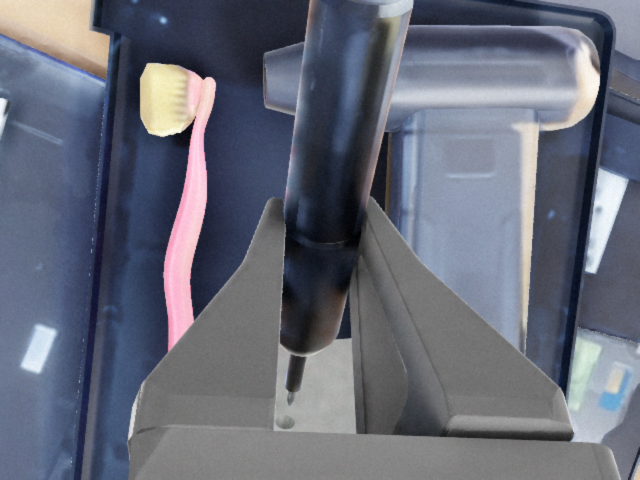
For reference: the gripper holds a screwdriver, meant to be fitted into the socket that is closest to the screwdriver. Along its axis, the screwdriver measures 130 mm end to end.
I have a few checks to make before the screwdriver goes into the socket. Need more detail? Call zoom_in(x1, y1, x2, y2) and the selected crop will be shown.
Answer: zoom_in(230, 320, 360, 450)
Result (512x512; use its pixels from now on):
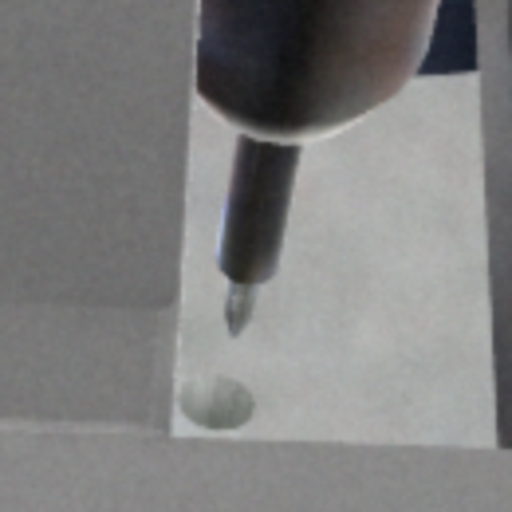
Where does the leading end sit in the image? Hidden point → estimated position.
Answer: [235, 334]
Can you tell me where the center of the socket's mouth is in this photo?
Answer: [216, 402]
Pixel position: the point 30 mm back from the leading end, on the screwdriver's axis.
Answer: [279, 87]
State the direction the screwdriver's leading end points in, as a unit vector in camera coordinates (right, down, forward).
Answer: [-0.13, 0.72, 0.68]
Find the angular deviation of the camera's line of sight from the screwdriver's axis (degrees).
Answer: 34 degrees
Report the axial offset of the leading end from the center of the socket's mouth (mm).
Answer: 5.3 mm
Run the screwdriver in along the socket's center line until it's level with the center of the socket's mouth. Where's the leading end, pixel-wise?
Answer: [225, 385]
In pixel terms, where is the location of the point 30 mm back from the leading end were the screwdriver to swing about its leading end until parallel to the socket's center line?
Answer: [291, 17]
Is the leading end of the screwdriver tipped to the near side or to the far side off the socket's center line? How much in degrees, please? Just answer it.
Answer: far side, 14 degrees
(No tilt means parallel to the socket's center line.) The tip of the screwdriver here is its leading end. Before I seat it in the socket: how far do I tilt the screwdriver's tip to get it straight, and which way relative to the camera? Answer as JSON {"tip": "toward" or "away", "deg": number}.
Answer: {"tip": "toward", "deg": 14}
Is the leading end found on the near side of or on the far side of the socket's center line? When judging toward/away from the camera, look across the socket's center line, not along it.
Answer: far side
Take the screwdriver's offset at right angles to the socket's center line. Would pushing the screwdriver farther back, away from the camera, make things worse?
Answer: Yes
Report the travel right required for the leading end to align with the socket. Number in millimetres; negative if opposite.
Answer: -0.5
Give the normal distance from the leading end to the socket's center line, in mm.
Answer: 2.0 mm
